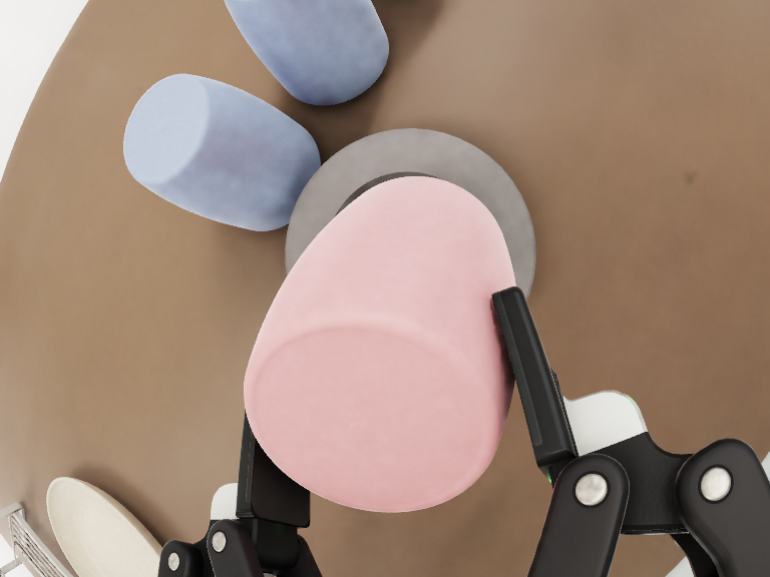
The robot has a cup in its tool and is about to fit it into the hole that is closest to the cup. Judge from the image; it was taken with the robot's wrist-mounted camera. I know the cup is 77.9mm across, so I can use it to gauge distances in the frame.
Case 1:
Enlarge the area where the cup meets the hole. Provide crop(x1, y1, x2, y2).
crop(150, 20, 620, 490)
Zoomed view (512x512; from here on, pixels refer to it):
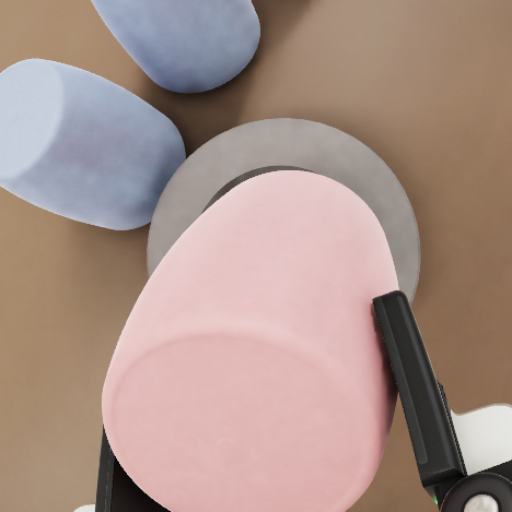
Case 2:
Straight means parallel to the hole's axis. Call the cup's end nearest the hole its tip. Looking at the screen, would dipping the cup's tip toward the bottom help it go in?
Yes
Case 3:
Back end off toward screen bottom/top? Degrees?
Toward screen bottom, 18°
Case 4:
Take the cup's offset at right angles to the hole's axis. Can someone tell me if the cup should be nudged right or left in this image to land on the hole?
It should be nudged left.
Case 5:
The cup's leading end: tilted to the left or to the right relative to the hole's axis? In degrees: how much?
0 deg
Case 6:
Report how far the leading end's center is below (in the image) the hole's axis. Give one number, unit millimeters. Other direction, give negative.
7.1
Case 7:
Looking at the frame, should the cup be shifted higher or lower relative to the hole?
Higher
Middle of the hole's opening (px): (278, 254)
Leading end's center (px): (291, 269)
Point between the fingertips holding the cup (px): (253, 350)
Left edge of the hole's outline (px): (191, 254)
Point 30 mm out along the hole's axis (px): (267, 251)
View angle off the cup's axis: 19 deg
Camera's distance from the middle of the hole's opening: 20.0 cm
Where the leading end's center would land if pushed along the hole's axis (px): (297, 269)
